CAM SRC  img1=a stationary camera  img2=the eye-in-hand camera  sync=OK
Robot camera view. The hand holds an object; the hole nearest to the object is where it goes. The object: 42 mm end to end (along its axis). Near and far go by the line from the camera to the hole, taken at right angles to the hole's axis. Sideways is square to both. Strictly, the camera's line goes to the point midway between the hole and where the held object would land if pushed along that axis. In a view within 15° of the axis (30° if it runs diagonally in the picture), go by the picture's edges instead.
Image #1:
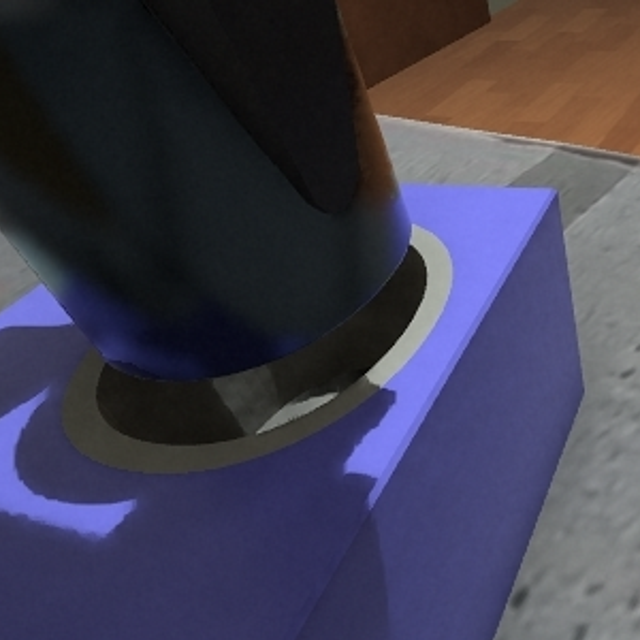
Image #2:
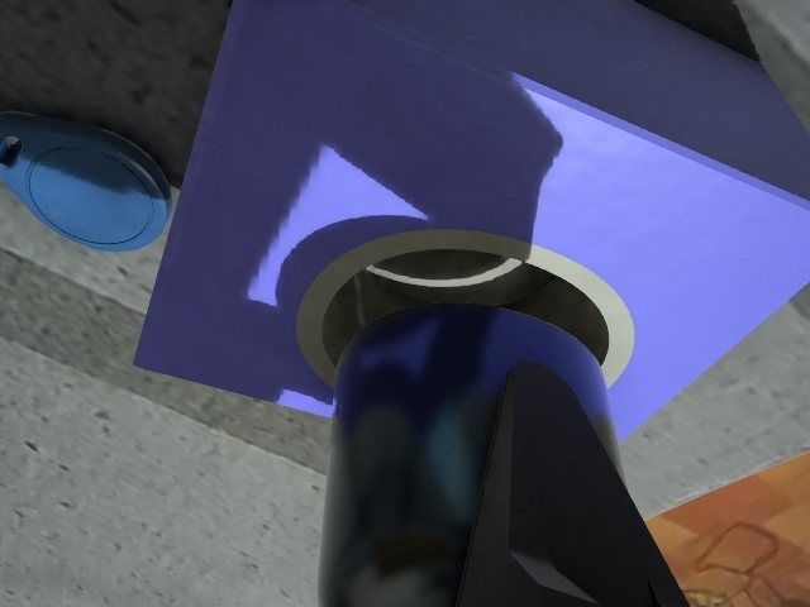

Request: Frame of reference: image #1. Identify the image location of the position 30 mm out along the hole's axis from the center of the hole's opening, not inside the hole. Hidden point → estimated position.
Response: (118, 32)

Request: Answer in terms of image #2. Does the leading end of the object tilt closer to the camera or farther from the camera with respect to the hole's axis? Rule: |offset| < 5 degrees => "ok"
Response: ok

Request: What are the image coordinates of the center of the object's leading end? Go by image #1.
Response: (267, 270)

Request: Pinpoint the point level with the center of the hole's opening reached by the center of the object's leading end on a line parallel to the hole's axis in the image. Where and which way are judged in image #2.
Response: (468, 353)

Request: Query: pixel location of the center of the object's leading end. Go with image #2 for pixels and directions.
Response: (470, 386)

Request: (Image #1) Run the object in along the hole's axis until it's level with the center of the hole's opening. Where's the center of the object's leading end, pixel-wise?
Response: (288, 312)

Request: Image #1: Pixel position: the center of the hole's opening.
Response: (273, 317)

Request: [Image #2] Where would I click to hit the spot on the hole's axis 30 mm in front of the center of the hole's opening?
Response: (477, 547)

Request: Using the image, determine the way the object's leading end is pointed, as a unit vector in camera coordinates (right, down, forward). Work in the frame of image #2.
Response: [0.01, -0.71, 0.71]

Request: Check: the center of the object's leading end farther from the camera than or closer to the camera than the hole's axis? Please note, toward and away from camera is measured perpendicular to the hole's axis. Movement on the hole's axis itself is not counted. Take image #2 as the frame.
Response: Farther

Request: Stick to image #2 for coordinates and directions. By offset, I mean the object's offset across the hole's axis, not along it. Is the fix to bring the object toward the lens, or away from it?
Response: Toward the lens, 1.7 mm.

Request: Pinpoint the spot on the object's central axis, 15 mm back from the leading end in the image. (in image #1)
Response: (195, 136)

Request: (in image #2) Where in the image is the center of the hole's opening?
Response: (465, 345)

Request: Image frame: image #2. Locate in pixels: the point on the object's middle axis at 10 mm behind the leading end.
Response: (474, 447)

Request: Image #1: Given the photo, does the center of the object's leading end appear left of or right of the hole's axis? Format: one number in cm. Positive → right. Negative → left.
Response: 0.18

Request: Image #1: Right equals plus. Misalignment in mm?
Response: 1.8 mm
